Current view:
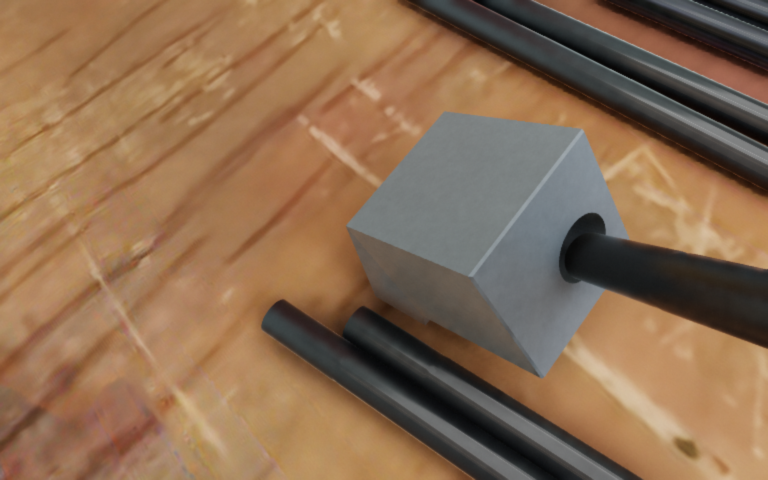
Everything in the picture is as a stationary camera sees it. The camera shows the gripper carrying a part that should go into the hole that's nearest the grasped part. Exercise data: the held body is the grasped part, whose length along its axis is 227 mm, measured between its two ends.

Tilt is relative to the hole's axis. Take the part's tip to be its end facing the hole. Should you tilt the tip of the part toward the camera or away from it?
toward
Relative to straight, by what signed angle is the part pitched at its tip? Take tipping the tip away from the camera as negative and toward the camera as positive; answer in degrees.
-25°
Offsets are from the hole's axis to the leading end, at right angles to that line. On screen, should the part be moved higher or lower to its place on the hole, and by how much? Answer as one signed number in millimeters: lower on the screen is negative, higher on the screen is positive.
+1.4 mm
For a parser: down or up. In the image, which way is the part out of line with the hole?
down
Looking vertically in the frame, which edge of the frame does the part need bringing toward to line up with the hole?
The top edge
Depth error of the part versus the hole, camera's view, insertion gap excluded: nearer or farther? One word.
nearer
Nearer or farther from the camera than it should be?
nearer
